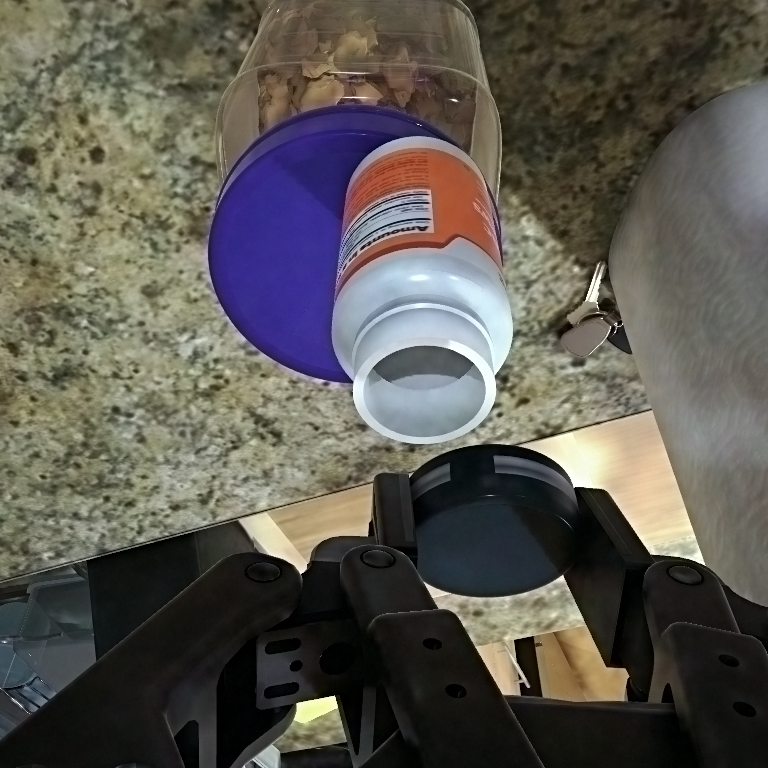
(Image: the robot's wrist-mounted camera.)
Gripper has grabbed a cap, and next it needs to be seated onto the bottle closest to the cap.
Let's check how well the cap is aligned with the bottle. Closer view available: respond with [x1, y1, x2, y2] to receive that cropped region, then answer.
[230, 260, 640, 670]
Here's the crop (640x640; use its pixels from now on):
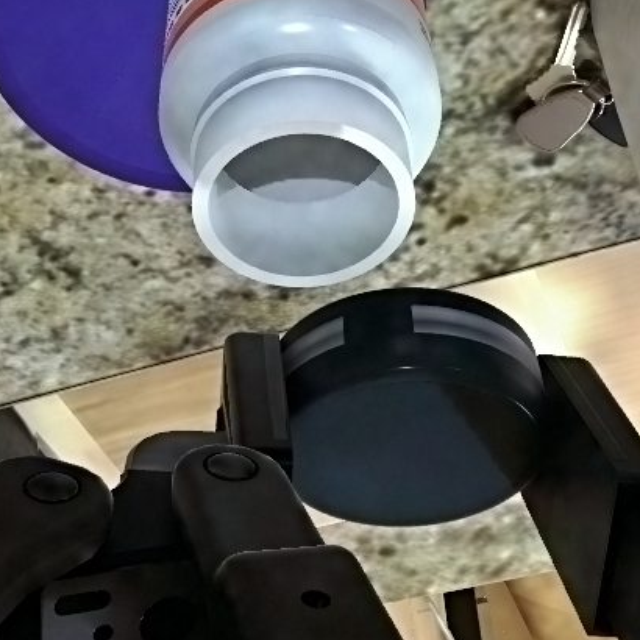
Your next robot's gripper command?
Swing the cap's back end 3° nearer to the camera, pivoting on its leading end. Shift the cap 12.8 mm to the left and 5.6 mm nearer to the camera. Then push it straight on.
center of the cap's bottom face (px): (400, 374)
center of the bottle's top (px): (303, 209)
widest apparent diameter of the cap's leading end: 271 px
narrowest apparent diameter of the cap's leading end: 165 px
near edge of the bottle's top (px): (294, 119)
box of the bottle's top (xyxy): [190, 119, 415, 288]
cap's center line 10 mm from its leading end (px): (406, 433)
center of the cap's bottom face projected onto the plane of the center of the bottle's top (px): (383, 228)
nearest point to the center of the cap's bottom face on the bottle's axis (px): (308, 354)
